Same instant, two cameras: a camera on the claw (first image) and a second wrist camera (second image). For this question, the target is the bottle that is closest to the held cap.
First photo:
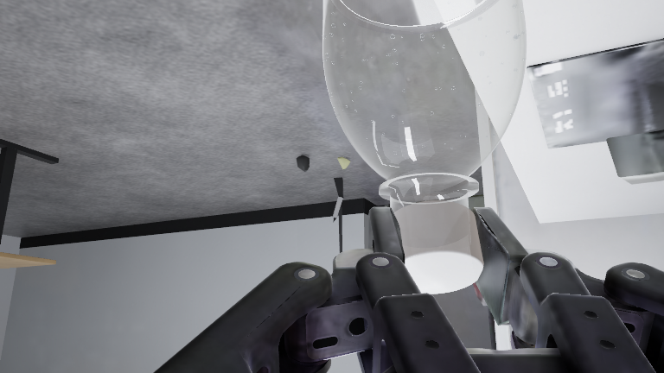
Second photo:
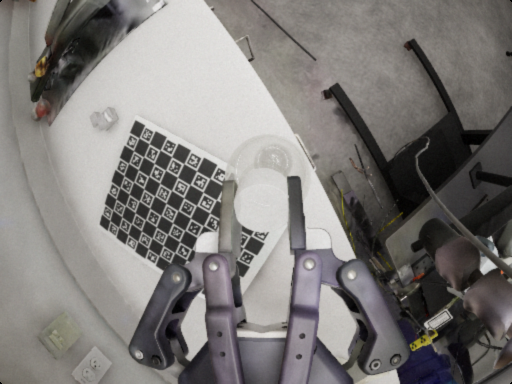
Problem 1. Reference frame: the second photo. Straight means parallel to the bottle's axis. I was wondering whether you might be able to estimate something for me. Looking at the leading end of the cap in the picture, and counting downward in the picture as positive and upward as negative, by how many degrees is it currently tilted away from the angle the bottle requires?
-20°
